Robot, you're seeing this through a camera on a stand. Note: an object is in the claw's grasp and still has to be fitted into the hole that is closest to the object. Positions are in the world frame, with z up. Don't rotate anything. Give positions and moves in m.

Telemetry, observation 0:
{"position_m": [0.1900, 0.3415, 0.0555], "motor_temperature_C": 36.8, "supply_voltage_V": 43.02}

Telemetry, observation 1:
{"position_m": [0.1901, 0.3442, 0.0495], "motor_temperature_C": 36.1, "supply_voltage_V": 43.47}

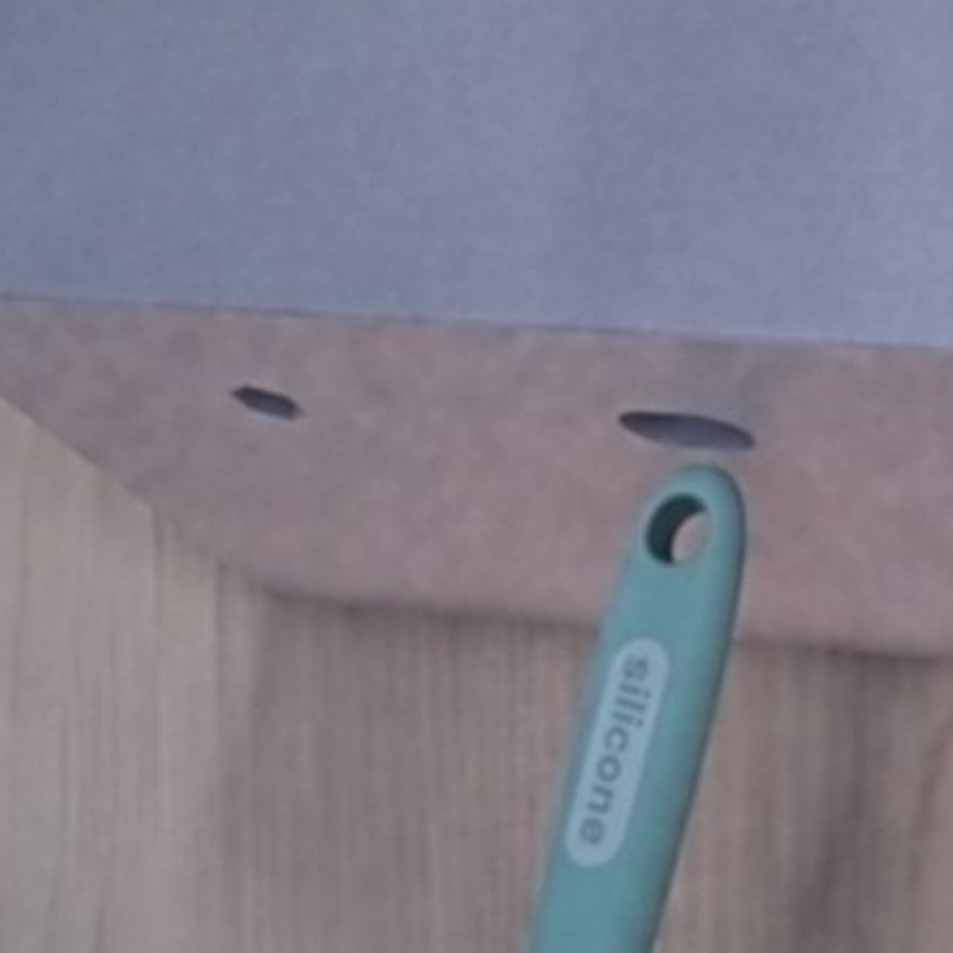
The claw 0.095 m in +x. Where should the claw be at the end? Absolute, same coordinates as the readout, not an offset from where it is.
[0.2851, 0.3442, 0.0495]
